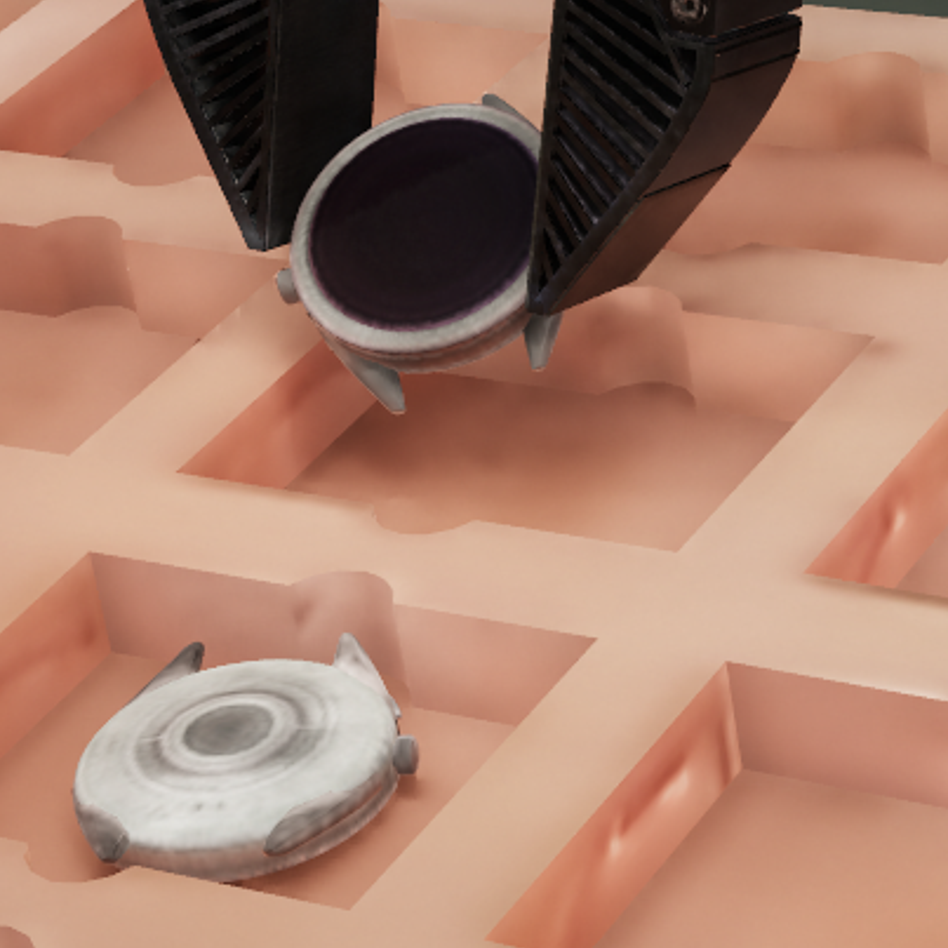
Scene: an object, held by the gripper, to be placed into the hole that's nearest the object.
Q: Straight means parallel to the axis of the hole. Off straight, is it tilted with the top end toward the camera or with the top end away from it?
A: Top toward
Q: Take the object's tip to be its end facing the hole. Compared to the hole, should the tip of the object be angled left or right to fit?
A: Left.
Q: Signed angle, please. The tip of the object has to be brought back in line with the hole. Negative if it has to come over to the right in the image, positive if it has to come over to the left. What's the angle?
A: 12°
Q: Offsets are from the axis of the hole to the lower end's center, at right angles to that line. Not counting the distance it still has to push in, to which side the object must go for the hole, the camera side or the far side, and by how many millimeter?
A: To the camera side, 24 mm.
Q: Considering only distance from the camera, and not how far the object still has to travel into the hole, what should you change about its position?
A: Move it closer to the camera
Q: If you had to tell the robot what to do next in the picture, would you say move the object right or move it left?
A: I'd say move it right.
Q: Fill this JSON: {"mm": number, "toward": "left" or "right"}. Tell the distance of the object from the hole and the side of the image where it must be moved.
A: {"mm": 7, "toward": "right"}
